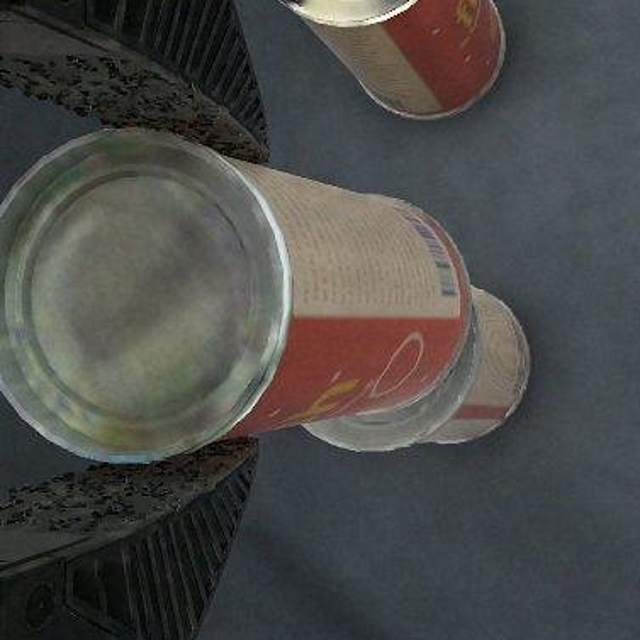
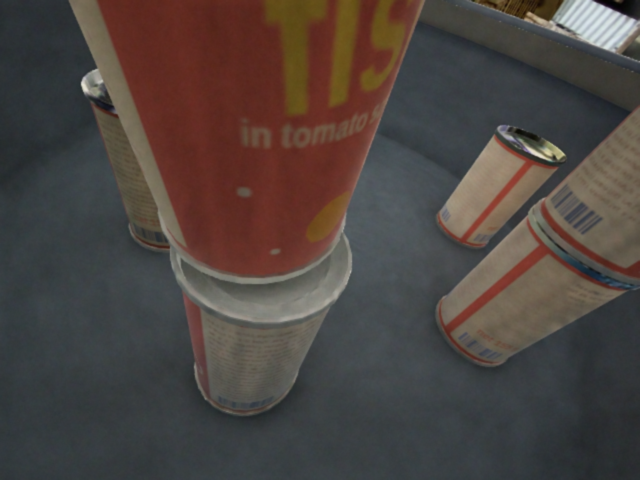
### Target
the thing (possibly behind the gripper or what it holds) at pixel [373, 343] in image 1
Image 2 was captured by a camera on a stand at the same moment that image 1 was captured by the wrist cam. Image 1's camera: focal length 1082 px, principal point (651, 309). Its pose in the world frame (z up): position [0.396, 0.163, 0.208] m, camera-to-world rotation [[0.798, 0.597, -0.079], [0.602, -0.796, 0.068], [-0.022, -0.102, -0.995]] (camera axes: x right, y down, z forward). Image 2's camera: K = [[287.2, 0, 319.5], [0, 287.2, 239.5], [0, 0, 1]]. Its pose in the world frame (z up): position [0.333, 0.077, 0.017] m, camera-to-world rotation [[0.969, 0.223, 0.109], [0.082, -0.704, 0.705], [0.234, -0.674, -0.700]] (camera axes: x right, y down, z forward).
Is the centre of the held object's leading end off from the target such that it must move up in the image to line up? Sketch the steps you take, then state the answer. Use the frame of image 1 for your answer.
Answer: Leading end at (366, 304), target at (373, 343)
Gap along the axis ≈ 6.6 mm
Pushed straight on, it lands at (374, 307)
Its miss has a component of 35.1 px up in the image
Scale that way ≈ 4.23 px/mm
Offset = 35.1 / 4.23 = 8.3 mm
Answer: no
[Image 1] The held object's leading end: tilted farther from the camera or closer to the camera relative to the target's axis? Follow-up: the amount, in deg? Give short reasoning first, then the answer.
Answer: Leading end at (366, 304)
50 mm back along its center line: (255, 300)
If it were straight, that would be at (290, 275)
The difference has a component of 26.0 px farther from the camera
At about 5.3 px/mm, that's 26.0 / 5.3 = 4.9 mm
Its tail end leans asin(4.9 / 50) = 6° that way, so its leading end points closer to the camera
Answer: closer, 6°
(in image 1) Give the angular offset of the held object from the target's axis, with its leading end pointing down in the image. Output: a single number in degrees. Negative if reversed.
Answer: -7
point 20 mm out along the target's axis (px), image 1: (348, 337)
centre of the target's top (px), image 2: (268, 241)
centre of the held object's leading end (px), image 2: (258, 204)
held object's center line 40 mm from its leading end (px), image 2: (257, 53)
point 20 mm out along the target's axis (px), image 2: (277, 185)
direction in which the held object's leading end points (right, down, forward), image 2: [-0.17, 0.57, 0.80]
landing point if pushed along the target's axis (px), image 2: (256, 221)
